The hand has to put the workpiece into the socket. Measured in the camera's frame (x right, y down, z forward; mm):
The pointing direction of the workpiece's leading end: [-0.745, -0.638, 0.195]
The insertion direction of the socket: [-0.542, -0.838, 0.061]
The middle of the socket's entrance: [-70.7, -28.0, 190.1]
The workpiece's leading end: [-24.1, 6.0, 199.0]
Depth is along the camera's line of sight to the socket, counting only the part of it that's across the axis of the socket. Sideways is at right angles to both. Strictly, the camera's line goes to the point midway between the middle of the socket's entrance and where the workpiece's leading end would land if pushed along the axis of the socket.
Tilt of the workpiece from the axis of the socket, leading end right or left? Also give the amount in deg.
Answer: Left, 15 deg
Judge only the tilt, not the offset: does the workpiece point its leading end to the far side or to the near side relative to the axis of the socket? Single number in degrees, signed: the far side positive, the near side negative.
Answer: 11
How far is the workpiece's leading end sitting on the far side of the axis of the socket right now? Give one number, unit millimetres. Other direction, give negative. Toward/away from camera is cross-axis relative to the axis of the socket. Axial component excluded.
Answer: 8.4
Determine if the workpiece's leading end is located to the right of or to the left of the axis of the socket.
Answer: Right
